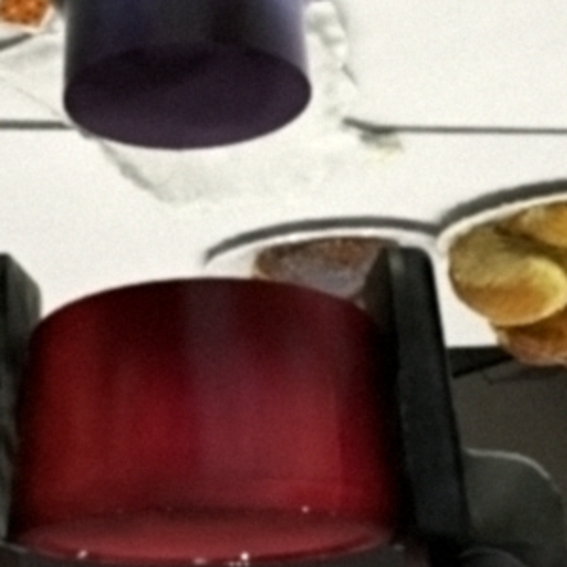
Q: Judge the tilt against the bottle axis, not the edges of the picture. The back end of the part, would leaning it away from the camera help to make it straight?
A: Yes
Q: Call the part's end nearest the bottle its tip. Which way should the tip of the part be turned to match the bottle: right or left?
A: Left
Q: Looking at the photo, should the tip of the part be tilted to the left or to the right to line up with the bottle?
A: To the left.
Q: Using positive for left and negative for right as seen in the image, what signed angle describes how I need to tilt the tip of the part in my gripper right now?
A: 3°
